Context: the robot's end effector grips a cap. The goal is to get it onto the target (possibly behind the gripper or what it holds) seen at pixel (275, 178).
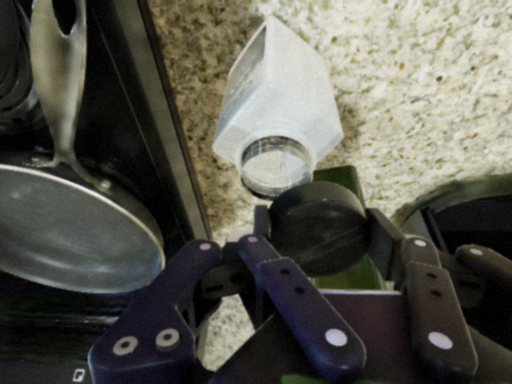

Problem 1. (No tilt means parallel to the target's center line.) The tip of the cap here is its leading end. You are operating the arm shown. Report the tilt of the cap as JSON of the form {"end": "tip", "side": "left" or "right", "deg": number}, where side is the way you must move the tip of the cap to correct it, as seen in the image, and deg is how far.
{"end": "tip", "side": "right", "deg": 3}

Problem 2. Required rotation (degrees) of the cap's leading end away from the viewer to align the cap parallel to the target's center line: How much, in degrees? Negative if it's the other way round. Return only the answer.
-11

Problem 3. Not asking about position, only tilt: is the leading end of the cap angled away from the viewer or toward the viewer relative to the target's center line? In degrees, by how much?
Away, 11°

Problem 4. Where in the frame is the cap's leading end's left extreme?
(265, 223)

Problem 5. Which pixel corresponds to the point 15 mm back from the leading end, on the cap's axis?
(317, 239)

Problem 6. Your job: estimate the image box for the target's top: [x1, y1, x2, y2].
[238, 149, 313, 202]

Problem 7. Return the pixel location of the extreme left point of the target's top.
(238, 180)

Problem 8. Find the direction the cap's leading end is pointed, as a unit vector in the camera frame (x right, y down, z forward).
[0.03, -0.58, 0.81]

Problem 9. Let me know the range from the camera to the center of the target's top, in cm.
19.8 cm

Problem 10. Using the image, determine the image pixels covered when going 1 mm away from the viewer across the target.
1.1

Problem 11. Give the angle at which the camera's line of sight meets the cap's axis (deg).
42°

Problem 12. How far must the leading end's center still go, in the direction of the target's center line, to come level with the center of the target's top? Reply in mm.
34.5 mm

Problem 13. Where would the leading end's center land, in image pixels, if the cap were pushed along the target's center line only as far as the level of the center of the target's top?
(309, 178)

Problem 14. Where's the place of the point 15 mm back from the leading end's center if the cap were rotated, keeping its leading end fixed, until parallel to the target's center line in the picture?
(315, 242)
